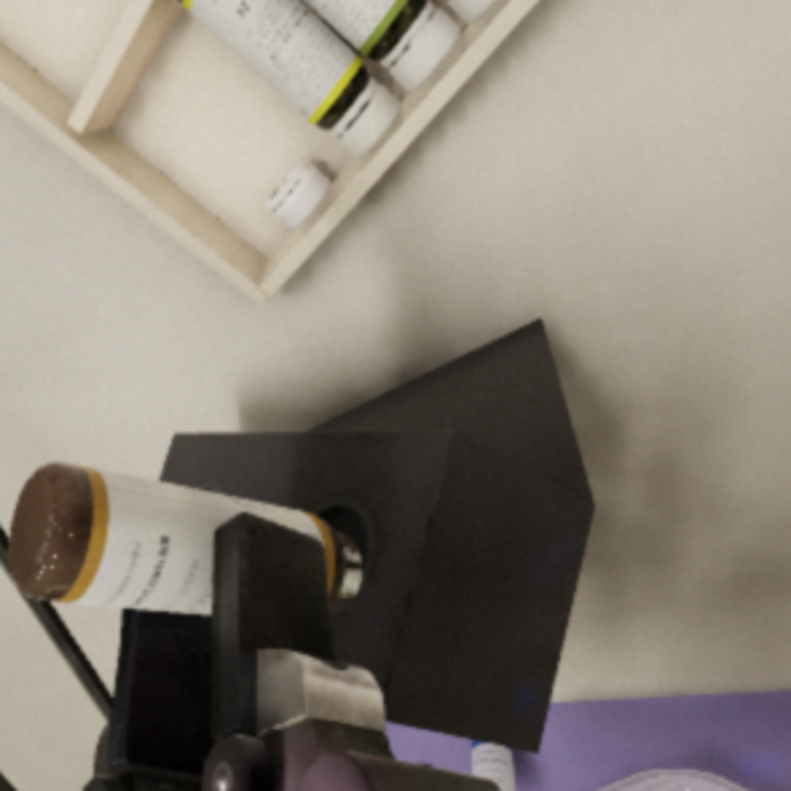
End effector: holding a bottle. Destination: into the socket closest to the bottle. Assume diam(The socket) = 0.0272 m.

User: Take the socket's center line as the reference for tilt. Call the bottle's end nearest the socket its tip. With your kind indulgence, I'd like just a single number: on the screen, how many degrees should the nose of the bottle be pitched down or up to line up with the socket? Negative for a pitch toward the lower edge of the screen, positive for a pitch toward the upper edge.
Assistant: -7°
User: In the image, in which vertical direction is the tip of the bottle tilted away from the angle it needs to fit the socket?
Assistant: Up
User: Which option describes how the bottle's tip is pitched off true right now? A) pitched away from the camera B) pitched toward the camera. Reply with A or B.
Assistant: A
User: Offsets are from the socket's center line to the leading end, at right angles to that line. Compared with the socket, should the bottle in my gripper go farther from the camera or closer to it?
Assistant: It should go farther from the camera.
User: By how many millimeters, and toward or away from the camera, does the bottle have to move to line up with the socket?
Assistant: 17.0 mm away from the camera.
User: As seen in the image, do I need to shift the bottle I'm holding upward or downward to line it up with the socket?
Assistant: upward
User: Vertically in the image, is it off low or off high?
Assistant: Low
